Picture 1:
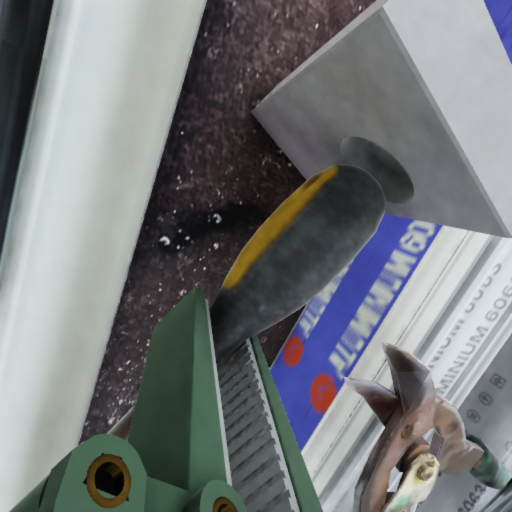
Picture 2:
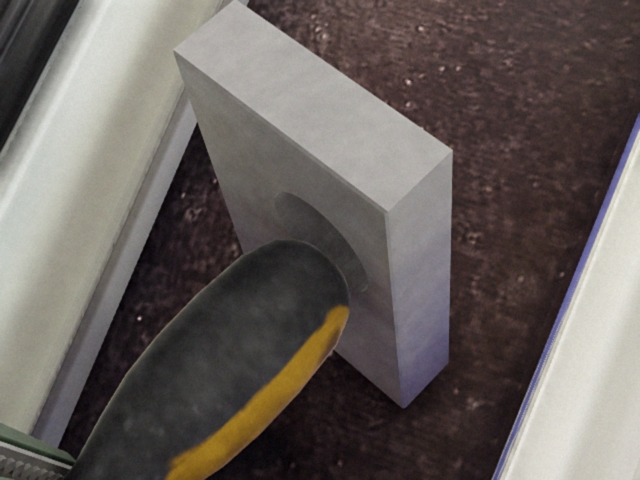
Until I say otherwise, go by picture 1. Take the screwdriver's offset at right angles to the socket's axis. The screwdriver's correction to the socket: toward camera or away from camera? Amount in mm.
Toward camera, 5 mm.
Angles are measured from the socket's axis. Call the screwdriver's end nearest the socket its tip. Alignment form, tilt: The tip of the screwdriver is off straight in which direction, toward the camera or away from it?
The tip is off straight by 3° toward the camera.
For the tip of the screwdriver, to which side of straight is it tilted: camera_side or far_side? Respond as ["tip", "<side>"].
["tip", "camera_side"]
